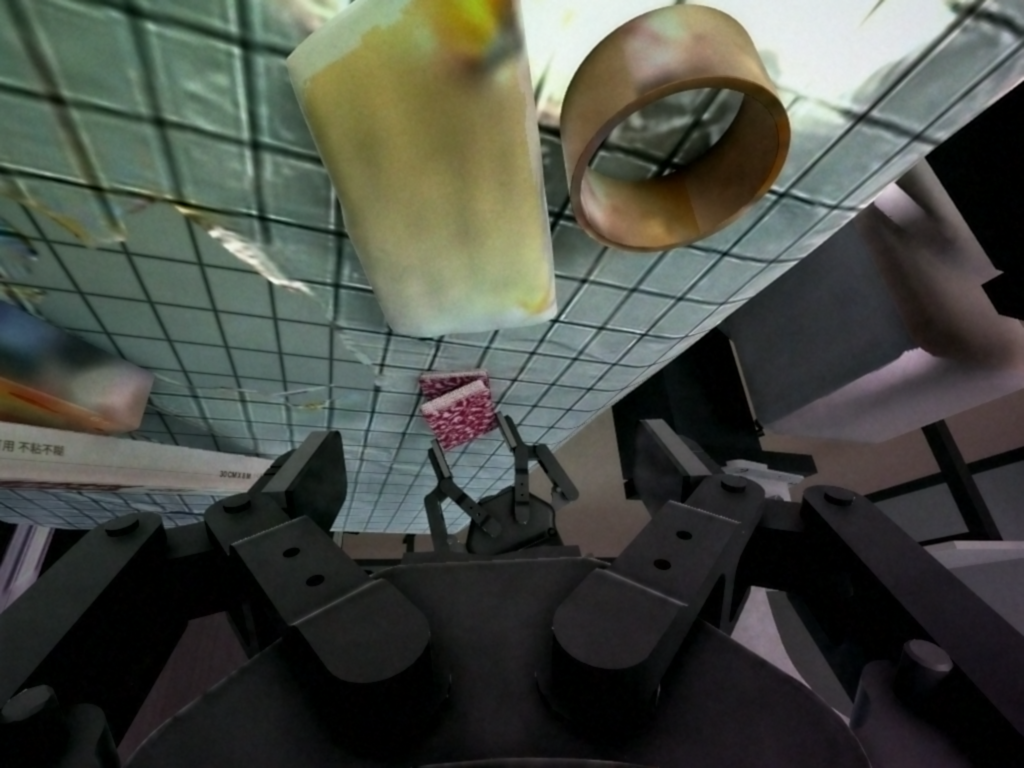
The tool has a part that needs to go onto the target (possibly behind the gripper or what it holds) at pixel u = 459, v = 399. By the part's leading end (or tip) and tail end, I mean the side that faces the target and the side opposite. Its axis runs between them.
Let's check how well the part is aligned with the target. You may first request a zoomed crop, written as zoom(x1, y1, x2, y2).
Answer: zoom(370, 320, 540, 490)
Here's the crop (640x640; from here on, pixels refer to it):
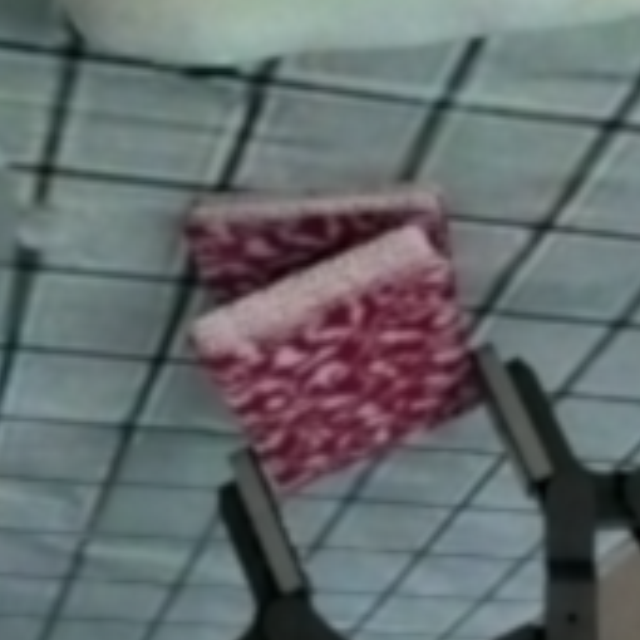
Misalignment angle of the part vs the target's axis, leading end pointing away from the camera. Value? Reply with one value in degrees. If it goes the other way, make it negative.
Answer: 4
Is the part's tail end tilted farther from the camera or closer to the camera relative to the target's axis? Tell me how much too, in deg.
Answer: 4° closer
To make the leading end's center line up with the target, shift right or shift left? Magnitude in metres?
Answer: 0.0004 m left
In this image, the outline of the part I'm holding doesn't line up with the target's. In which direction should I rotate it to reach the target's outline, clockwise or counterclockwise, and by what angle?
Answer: Clockwise, 2°.
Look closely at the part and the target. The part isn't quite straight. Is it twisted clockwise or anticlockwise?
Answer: anticlockwise
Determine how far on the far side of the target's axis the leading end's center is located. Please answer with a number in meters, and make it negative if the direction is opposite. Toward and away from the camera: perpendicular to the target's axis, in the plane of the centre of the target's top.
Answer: 0.0002
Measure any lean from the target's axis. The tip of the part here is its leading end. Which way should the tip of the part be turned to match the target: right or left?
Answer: Right
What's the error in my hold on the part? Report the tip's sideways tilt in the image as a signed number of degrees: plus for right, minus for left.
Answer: -21°
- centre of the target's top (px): [335, 299]
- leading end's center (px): [337, 352]
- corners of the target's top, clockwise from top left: [176, 224], [434, 204], [469, 363], [251, 379]
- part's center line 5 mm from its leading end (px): [344, 369]
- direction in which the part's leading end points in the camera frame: [-0.41, -0.79, 0.45]
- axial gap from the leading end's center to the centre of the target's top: 0.0141 m
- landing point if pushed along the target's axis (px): [336, 300]
